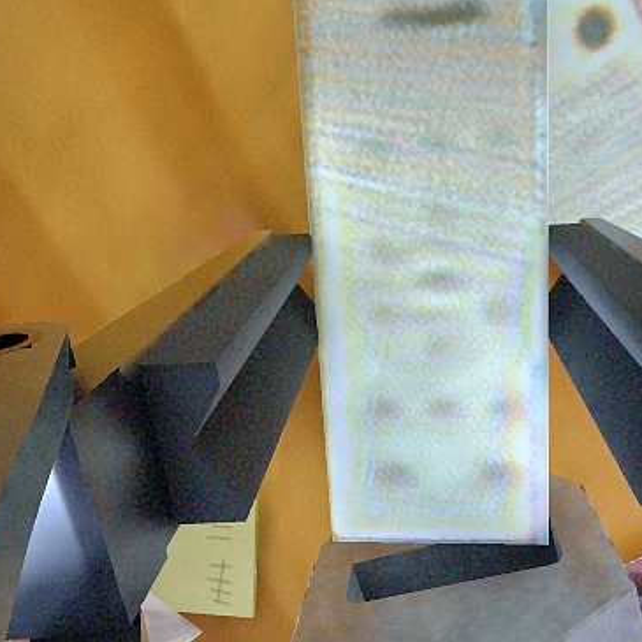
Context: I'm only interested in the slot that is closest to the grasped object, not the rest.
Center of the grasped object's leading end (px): (439, 533)
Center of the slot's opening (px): (451, 562)
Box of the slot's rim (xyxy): [346, 520, 561, 602]
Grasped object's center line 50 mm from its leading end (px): (430, 285)
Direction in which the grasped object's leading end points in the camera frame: [0.04, 0.99, 0.13]
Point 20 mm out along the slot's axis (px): (426, 477)
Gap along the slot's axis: 7.3 mm
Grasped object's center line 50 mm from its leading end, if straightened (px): (370, 297)
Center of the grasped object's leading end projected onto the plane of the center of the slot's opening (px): (448, 563)

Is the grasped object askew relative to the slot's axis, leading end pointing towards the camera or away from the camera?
Towards

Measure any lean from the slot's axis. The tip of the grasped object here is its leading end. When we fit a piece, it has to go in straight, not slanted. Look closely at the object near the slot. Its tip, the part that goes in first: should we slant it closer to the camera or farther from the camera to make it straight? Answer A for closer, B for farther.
B

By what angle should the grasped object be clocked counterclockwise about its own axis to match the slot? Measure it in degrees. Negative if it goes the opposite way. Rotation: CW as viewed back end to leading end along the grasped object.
4

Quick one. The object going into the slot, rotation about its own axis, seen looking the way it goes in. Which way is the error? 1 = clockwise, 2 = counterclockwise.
1

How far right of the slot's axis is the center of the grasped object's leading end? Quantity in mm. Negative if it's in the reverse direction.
-0.5

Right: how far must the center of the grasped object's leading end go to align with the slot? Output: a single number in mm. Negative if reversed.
0.5

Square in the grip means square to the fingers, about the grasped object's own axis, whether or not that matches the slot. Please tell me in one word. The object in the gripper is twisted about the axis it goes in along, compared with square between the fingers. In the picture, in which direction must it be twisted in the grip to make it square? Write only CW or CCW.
CCW

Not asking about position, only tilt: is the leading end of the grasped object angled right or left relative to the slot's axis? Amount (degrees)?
Left, 14°

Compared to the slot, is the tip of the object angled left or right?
Left.
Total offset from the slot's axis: 0.5 mm
